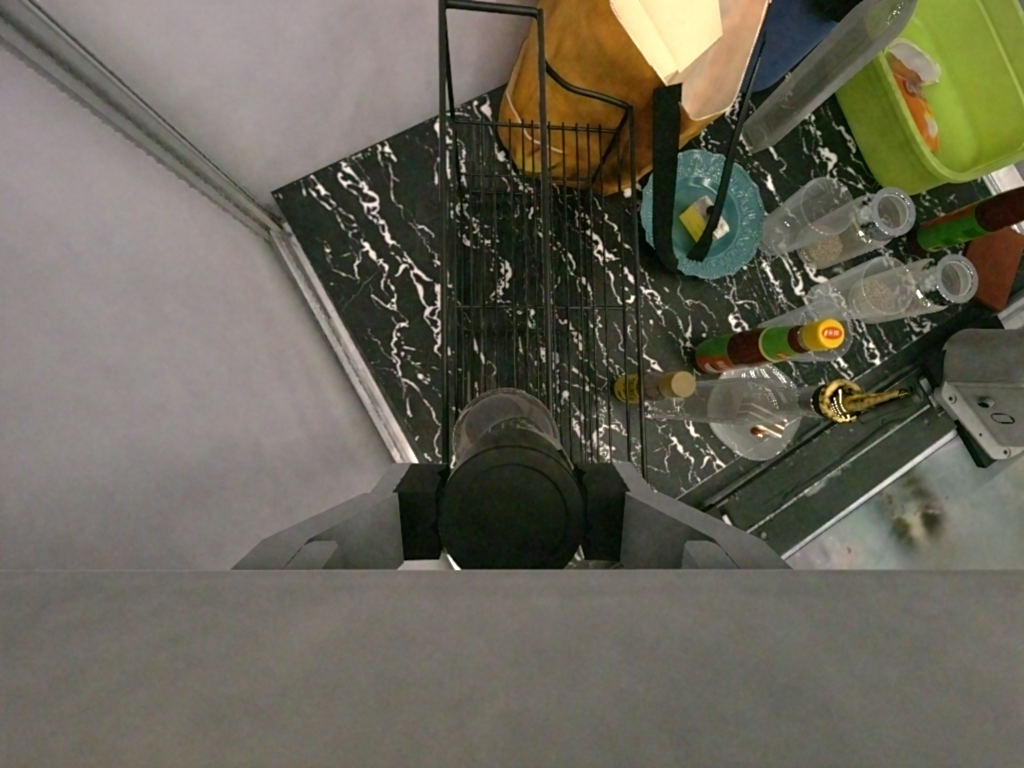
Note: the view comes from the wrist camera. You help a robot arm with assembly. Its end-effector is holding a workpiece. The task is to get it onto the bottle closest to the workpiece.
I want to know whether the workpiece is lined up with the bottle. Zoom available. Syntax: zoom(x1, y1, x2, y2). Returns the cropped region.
zoom(380, 380, 600, 600)
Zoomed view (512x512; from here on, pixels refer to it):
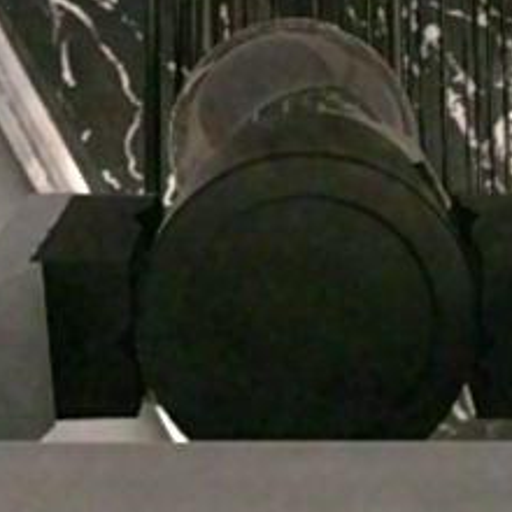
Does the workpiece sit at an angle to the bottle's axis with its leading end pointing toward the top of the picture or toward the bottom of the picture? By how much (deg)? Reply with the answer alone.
up, 6°
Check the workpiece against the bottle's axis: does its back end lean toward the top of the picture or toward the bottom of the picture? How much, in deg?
down, 6°
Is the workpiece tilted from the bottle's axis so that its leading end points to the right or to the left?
right
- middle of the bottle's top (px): (349, 227)
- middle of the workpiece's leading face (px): (307, 239)
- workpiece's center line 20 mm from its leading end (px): (306, 309)
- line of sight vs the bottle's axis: 15°
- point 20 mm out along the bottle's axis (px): (376, 269)
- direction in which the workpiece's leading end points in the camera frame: [0.01, -0.05, 1.00]
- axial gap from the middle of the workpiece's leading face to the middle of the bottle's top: 6.2 mm
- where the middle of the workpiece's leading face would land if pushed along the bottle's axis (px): (303, 227)
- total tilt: 8°
